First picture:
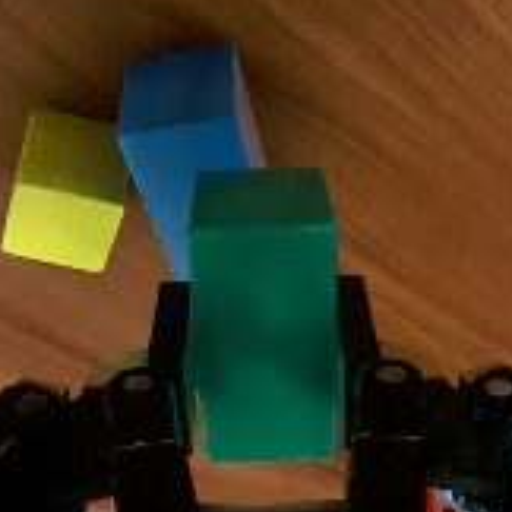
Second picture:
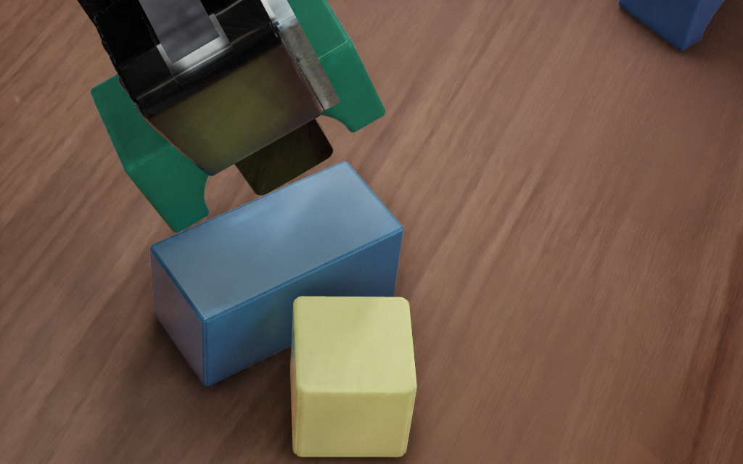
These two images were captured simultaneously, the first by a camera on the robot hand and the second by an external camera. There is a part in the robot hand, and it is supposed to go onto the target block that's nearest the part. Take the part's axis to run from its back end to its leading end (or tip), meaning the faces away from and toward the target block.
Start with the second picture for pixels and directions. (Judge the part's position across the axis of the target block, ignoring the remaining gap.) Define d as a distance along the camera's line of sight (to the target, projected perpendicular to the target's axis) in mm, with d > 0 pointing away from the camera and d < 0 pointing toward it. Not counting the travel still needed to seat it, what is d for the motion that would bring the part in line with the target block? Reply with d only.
-12.8
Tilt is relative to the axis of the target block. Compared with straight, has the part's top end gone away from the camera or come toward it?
Toward
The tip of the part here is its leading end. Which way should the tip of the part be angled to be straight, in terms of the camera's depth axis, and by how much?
Toward the camera, 9.4°
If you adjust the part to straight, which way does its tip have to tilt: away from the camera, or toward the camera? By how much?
Toward the camera, 9.4 degrees
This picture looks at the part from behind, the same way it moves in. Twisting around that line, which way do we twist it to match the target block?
Counterclockwise.
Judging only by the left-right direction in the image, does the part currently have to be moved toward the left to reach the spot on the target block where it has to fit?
No
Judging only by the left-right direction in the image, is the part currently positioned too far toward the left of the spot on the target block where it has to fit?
Yes
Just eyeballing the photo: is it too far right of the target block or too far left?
It's too far left.
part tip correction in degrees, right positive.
-20.7
